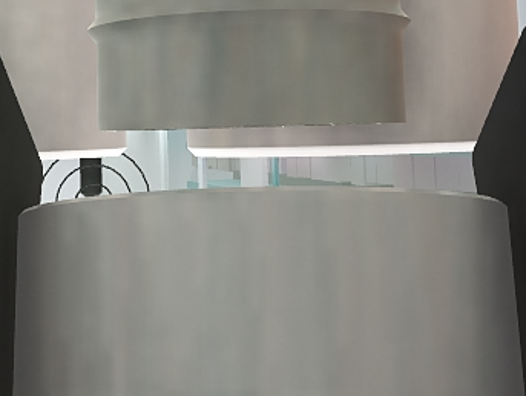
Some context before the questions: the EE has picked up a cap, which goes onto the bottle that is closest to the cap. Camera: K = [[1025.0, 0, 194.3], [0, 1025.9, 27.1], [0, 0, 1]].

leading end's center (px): [259, 213]
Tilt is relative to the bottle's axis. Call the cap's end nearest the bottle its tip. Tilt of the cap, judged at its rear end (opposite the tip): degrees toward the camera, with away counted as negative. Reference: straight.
9.4°
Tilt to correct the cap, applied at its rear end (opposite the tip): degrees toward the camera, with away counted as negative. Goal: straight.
-9.4°
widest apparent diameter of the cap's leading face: 487 px
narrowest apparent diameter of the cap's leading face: 44 px
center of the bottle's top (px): [251, 127]
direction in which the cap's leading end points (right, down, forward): [-0.01, -0.96, 0.26]
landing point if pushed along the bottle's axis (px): [256, 127]
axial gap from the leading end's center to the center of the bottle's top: 7.2 mm
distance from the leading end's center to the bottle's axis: 0.5 mm
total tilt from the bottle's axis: 9.4 degrees
